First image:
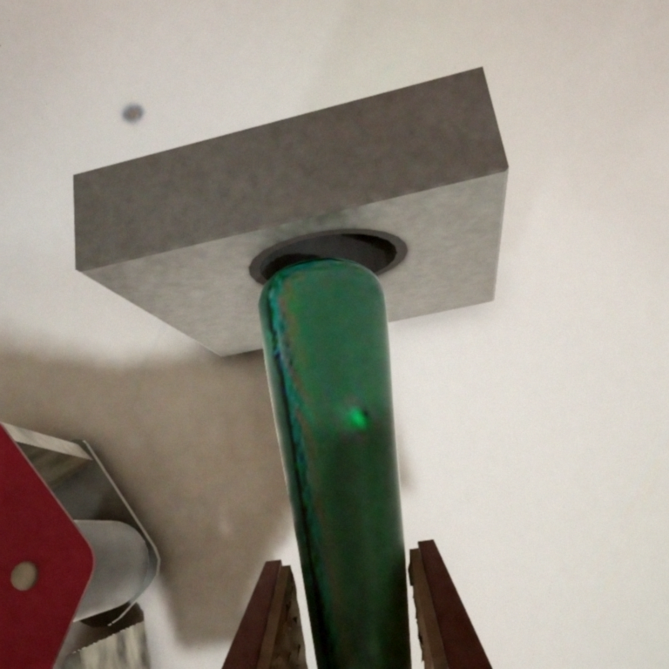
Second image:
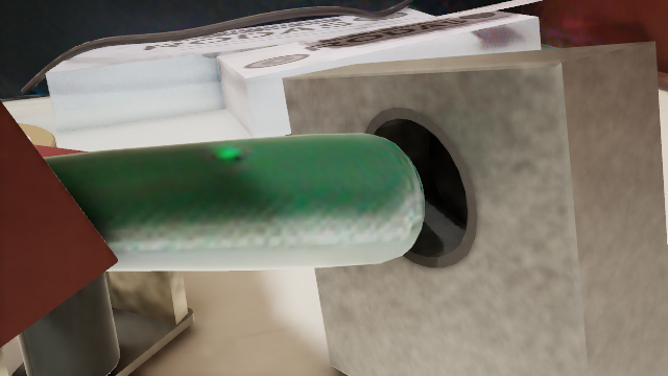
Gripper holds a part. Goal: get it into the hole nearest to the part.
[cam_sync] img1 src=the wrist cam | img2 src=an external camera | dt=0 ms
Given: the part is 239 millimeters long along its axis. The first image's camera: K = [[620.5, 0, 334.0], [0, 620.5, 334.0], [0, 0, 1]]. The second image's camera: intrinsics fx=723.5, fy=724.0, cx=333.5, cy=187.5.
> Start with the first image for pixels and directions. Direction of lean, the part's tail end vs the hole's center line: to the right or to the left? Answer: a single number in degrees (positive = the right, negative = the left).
-1
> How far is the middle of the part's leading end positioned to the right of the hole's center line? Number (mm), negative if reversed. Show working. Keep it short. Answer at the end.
Leading end at [319, 284], hole at [328, 262]
Gap along the axis ≈ 4.7 mm
Pushed straight in, it lands at [317, 267]
Its miss has a component of 12.2 px to the left
Scale that way ≈ 3.88 px/mm
Offset = 12.2 / 3.88 = 3.1 mm
Answer: -3.1
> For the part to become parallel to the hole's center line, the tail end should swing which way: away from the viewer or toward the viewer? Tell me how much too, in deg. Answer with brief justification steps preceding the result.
If it were straight, the part would be seen about 68° from end-on
It's seen about 56° from end-on
Its tail end leans 68 - 56 = 12° toward the viewer, so its leading end points away from the viewer
Answer: Away, 12 degrees
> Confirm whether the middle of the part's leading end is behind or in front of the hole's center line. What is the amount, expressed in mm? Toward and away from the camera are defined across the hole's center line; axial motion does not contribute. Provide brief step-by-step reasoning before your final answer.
The first image: leading end at [319, 284], hole at [328, 262]
The second image: leading end at [388, 198], hole at [413, 189]
Let g be the gap along the axis, d the offset away from the first image's camera, and s the offset to the right in the first image
s ≈ -3.1 mm
In the first image it looks 5.0 mm out along the axis: 0.92 g + 0.4 d = 5.0
In the second image it looks 0.3 mm across the axis (down is positive): 0.9 d + 0.44 s = 0.3
Solving: g = 4.6 mm, d = 1.8 mm
Answer: Behind, 1.8 mm
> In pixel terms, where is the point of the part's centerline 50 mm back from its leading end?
[342, 474]
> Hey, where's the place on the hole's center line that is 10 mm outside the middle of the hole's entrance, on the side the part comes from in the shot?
[334, 299]
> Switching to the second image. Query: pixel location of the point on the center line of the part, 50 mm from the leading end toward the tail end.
[174, 209]
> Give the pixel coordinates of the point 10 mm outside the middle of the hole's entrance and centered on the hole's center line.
[377, 200]
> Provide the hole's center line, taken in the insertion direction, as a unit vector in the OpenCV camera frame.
[0.84, -0.24, 0.49]
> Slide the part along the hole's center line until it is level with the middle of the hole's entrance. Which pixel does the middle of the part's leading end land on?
[404, 193]
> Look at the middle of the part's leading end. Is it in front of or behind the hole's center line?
Behind
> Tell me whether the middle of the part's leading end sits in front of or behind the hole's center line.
Behind
